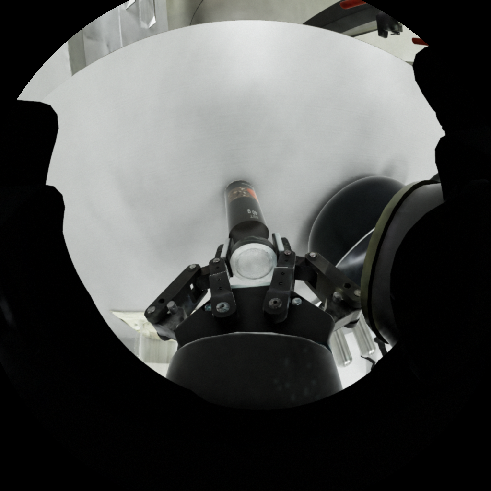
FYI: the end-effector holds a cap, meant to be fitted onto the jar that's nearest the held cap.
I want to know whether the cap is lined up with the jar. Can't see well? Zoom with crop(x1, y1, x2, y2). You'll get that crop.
crop(180, 200, 280, 300)
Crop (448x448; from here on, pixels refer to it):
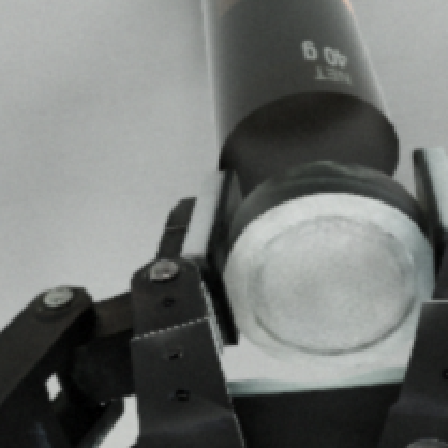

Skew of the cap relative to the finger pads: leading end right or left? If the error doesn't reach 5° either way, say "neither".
neither

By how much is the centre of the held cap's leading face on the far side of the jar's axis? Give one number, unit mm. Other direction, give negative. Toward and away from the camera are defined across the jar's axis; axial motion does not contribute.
0.1

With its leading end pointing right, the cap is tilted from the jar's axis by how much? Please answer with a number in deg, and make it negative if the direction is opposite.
5

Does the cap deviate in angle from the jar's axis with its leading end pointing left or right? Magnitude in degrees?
right, 5°

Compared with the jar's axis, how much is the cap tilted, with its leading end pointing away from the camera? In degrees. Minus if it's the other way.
15
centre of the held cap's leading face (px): (329, 251)
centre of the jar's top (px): (309, 164)
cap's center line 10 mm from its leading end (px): (330, 281)
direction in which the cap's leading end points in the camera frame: [0.01, -0.51, 0.86]
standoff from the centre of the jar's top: 25.7 mm
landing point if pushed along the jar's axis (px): (310, 165)
